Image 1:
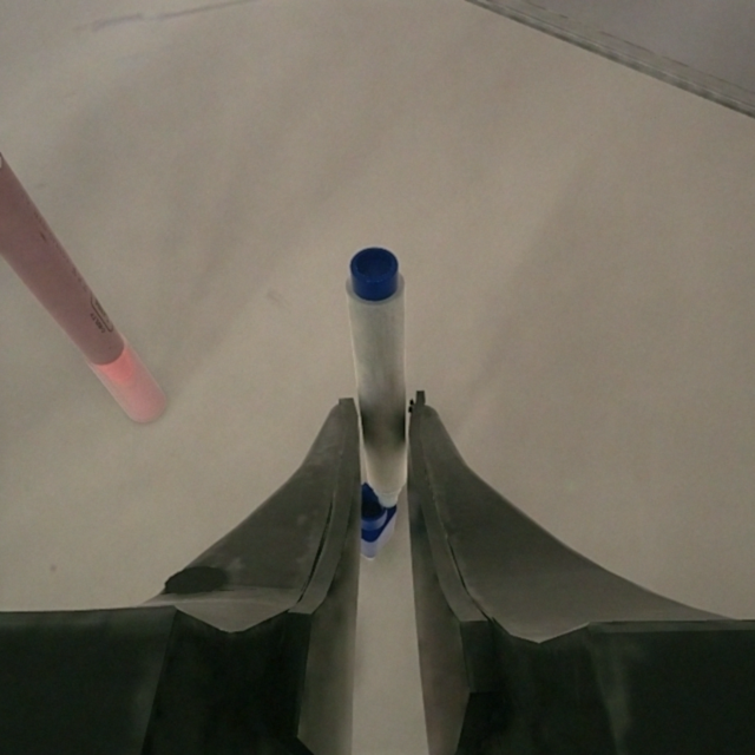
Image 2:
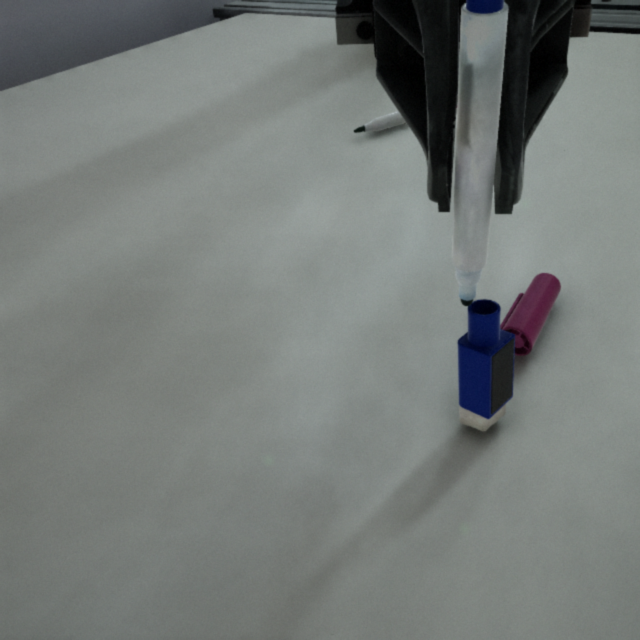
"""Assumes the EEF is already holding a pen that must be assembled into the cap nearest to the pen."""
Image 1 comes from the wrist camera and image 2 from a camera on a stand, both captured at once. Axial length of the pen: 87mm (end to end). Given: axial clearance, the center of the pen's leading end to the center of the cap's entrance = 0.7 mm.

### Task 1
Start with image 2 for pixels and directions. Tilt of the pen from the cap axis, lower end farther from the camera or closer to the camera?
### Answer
Farther

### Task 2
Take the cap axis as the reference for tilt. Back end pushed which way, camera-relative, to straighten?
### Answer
Away from the camera.
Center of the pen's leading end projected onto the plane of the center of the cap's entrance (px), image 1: (388, 505)
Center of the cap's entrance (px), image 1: (369, 503)

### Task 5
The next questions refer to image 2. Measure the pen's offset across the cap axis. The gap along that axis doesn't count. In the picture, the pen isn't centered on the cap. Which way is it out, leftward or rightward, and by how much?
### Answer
Leftward, 4.8 mm

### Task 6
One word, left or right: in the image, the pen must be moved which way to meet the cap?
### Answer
right
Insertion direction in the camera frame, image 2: [0.11, 0.84, 0.54]
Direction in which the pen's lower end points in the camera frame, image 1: [0.04, 0.57, 0.82]
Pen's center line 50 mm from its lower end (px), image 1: (381, 395)
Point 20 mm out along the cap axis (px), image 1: (369, 481)
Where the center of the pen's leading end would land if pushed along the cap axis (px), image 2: (466, 306)
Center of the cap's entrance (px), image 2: (484, 307)
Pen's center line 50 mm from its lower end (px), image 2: (476, 146)
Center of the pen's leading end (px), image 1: (388, 504)
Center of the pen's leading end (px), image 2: (466, 304)

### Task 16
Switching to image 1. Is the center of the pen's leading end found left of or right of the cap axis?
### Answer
Right

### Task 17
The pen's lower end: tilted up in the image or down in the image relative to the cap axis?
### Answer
Down
